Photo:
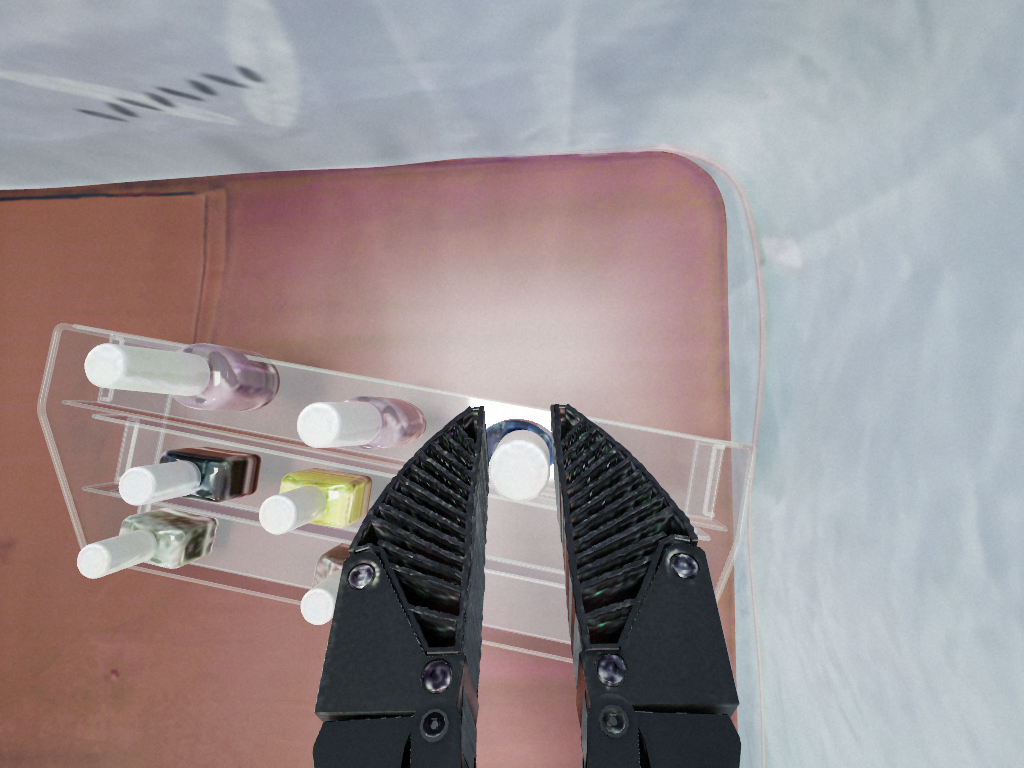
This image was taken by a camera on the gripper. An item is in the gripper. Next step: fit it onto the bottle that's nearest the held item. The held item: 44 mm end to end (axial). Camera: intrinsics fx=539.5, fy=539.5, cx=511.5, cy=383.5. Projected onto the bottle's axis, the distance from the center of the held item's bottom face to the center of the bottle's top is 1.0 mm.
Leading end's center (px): (522, 457)
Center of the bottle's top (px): (510, 456)
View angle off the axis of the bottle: 5.9 degrees
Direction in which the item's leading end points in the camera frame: [0.04, 0.06, 1.00]
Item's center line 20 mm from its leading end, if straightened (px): (519, 462)
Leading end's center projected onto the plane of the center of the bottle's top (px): (522, 456)

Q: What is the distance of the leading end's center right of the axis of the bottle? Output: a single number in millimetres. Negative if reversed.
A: 3.9

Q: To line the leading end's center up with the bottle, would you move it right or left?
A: Left

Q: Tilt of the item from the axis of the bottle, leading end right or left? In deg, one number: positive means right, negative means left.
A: -1.6

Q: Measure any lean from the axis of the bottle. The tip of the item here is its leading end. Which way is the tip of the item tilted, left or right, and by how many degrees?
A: Left, 1.6 degrees
